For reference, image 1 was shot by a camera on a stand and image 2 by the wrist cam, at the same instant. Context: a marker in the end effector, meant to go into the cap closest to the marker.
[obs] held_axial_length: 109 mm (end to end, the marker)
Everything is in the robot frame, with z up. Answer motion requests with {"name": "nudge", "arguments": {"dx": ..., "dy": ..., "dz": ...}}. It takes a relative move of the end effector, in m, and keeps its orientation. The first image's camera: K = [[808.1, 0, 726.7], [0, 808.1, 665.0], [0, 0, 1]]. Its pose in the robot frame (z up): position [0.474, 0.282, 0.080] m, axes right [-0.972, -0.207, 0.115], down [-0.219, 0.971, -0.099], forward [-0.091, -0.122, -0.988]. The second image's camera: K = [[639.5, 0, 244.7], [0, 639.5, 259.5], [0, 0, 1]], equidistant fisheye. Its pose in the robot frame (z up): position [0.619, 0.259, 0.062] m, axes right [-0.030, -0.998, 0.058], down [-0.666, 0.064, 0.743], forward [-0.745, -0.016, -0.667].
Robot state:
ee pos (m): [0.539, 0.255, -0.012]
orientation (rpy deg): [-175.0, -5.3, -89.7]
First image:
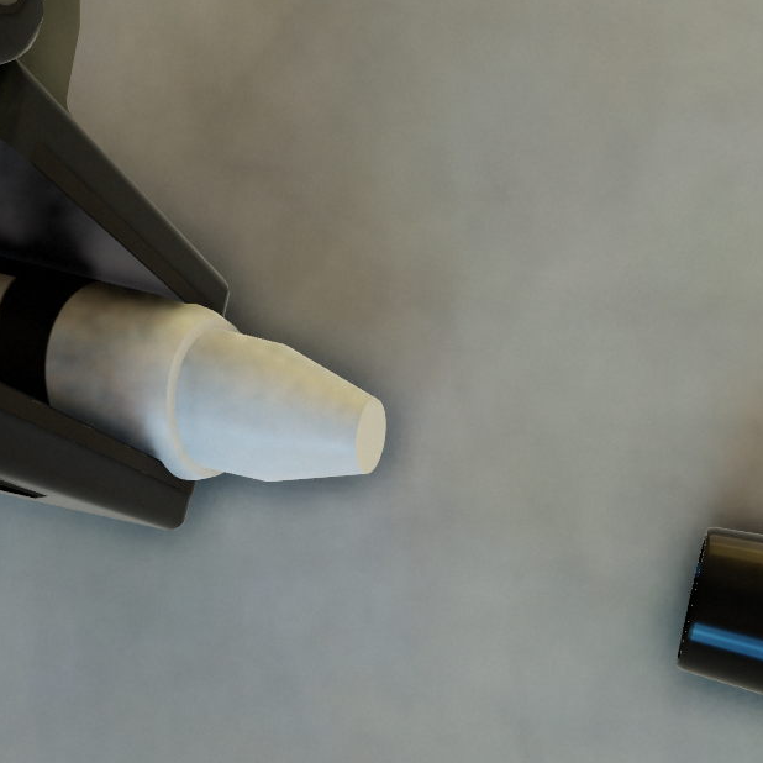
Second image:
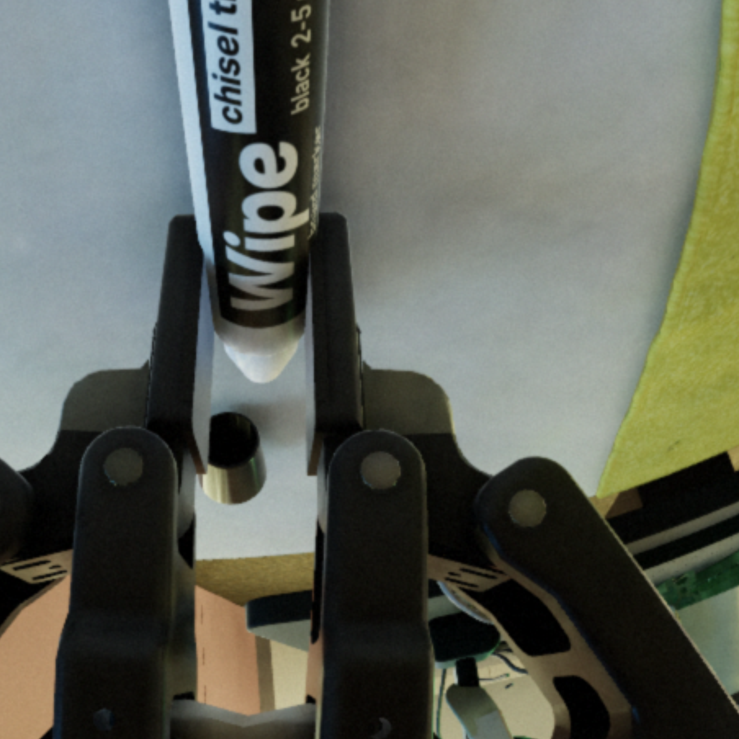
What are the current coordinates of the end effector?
[0.539, 0.255, -0.012]
